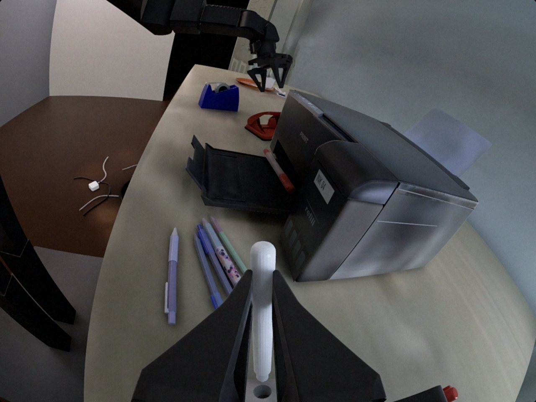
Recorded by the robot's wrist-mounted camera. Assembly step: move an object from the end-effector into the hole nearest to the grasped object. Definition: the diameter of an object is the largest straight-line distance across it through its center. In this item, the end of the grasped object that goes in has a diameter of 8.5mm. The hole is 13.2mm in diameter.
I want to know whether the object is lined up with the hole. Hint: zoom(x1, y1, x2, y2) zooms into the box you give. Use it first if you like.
zoom(210, 302, 310, 402)
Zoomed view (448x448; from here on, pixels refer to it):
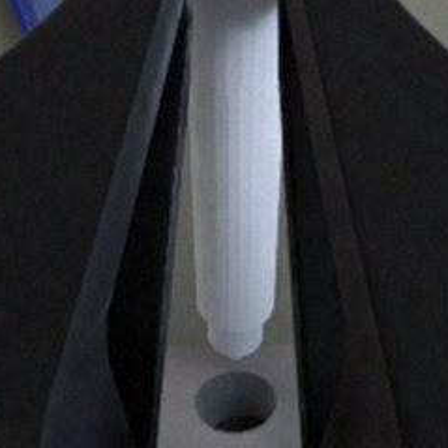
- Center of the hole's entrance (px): (235, 401)
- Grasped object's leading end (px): (235, 356)
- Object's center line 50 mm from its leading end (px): (235, 178)
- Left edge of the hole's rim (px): (194, 406)
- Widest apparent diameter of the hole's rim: 84 px
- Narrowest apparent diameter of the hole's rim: 62 px
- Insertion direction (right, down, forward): [0.07, 0.98, 0.16]
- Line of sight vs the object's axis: 31°
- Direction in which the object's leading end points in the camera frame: [-0.02, 0.97, 0.25]
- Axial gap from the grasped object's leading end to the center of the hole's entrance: 1.4 mm
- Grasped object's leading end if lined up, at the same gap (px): (234, 397)
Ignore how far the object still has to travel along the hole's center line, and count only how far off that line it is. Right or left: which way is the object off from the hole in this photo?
It's off to the right.
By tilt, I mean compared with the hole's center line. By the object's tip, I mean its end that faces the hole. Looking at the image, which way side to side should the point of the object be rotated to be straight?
Right
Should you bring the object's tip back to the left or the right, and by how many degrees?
The right, 4°
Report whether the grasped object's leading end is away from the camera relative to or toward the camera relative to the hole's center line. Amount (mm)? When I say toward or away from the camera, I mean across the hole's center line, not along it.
Away, 9.0 mm
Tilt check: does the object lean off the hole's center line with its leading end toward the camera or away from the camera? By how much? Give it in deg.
Away, 6°
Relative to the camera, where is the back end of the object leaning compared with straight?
Toward the camera
